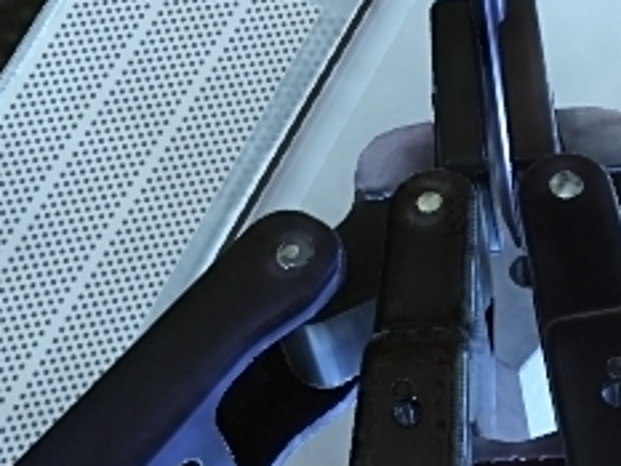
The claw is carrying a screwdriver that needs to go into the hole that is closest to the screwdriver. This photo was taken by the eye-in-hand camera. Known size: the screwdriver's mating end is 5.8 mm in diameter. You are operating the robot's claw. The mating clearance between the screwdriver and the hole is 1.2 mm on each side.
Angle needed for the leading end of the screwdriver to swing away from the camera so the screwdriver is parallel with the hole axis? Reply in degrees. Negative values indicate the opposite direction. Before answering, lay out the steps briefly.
If it were straight, the screwdriver would be seen about 48° from end-on
It's seen about 33° from end-on
Its tail end leans 48 - 33 = 15° nearer to the camera, so its leading end points further from the camera
Answer: -15

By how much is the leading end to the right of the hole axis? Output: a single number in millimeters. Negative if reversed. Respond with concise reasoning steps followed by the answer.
Leading end at (520, 243), hole at (534, 269)
Gap along the axis ≈ 5.1 mm
Pushed straight in, it lands at (523, 263)
Its miss has a component of 9.9 px to the left
Scale that way ≈ 4.99 px/mm
Offset = 9.9 / 4.99 = 2.0 mm
Answer: -2.0

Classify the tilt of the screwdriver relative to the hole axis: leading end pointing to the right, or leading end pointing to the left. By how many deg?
Left, 1°

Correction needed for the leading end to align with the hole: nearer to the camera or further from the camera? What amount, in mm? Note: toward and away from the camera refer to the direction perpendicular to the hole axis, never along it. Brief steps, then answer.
Leading end at (520, 243), hole at (534, 269)
Gap along the axis ≈ 5.1 mm
Pushed straight in, it lands at (523, 263)
Its miss has a component of 8.1 px further from the camera
Scale that way ≈ 3.62 px/mm
Offset = 8.1 / 3.62 = 2.2 mm
Answer: Nearer, 2.2 mm
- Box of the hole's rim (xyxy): [514, 255, 554, 285]
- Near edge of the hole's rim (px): (537, 285)
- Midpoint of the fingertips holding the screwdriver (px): (492, 35)
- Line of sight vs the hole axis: 47°
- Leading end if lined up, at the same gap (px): (531, 250)
